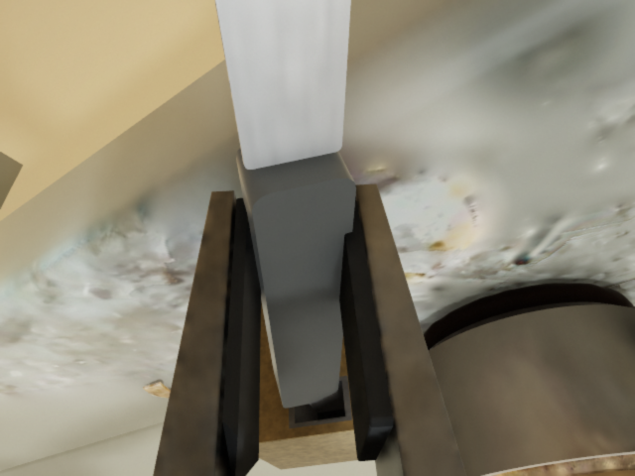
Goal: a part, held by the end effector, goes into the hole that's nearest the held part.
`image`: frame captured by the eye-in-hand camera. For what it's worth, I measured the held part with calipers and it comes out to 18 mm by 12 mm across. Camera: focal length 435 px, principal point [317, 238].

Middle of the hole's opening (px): [318, 401]
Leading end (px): [305, 385]
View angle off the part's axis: 19 degrees
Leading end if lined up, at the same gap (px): [301, 381]
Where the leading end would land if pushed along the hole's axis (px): [323, 405]
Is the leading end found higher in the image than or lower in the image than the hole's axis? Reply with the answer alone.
Lower
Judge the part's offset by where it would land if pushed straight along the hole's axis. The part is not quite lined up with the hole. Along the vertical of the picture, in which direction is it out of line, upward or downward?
Downward
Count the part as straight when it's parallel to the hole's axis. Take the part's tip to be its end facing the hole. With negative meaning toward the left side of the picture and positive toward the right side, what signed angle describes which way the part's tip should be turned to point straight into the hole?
+15°
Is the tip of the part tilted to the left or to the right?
The tip is tilted to the left.
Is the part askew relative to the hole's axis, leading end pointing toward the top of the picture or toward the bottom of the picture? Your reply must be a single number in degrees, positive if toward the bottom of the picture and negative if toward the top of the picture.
+1
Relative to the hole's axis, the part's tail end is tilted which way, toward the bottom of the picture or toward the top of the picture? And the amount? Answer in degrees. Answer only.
Up, 1 degree
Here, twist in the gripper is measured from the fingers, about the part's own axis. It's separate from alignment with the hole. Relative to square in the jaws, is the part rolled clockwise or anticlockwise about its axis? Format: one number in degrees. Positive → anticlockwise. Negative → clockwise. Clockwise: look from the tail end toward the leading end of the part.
+14
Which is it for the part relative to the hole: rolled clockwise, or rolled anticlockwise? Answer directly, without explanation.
Anticlockwise
